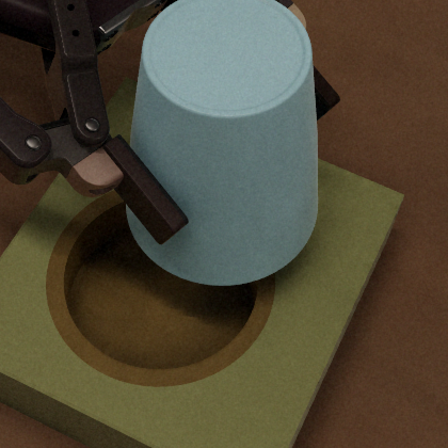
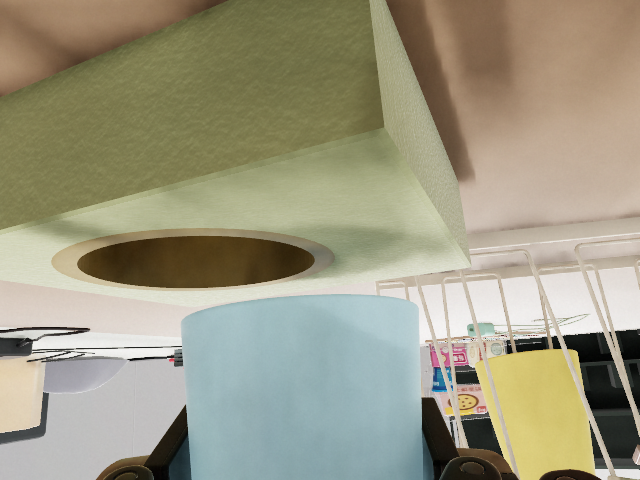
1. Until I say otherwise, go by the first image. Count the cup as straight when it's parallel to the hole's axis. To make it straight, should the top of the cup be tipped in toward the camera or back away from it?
It should be tipped 2 degrees in toward the camera.

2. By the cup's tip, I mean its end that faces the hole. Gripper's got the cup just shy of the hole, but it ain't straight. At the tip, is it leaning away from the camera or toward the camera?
Toward

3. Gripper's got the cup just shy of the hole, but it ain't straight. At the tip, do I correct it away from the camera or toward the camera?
Away

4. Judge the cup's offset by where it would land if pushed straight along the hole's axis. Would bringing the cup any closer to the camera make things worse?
No

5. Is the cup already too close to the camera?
No

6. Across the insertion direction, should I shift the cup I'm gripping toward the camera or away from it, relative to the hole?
I should shift it toward the camera.

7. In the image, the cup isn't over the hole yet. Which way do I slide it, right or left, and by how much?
Left, 21.4 mm

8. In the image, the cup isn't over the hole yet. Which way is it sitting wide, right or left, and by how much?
Right, 21.4 mm

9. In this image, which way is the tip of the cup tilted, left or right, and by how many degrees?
Right, 2 degrees

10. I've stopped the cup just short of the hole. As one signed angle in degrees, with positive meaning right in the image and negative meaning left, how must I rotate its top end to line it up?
2°

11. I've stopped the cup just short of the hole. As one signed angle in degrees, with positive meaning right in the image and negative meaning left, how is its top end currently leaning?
-2°
